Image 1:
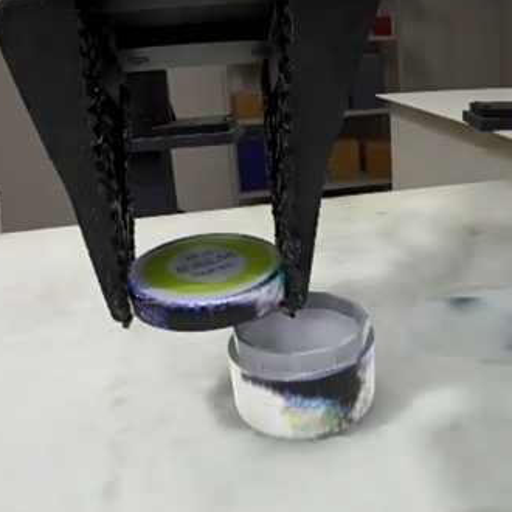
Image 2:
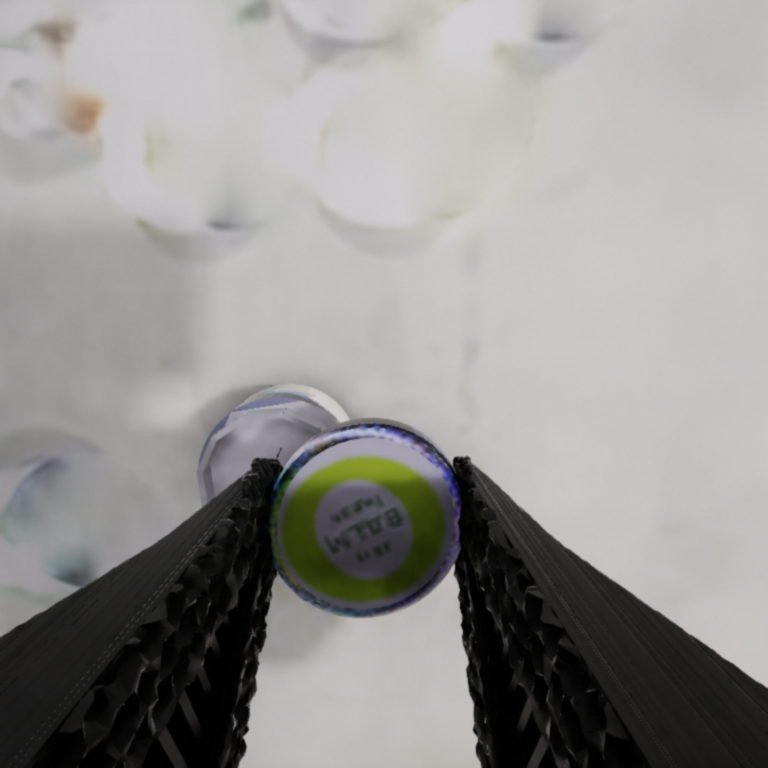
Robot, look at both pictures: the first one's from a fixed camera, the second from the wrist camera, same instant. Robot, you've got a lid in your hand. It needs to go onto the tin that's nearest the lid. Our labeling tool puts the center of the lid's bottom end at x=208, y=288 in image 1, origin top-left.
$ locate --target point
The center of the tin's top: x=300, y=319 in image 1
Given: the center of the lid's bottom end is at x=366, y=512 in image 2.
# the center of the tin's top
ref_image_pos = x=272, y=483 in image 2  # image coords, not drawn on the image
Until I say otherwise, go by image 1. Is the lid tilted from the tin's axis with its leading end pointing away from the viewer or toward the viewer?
Away
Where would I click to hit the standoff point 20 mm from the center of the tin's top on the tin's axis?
x=294, y=248
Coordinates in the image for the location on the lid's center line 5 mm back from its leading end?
x=206, y=270
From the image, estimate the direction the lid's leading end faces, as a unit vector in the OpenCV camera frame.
[0.03, 0.94, 0.35]
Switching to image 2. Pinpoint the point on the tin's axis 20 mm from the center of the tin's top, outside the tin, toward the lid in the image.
x=249, y=526
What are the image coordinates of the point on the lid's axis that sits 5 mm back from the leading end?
x=365, y=522
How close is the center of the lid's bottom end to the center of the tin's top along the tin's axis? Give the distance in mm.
11 mm
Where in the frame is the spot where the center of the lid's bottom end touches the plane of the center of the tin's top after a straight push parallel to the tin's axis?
x=366, y=489
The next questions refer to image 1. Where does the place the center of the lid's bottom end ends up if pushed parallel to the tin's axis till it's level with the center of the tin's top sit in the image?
x=213, y=327
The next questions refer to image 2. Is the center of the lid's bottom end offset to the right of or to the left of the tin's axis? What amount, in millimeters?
22 mm right
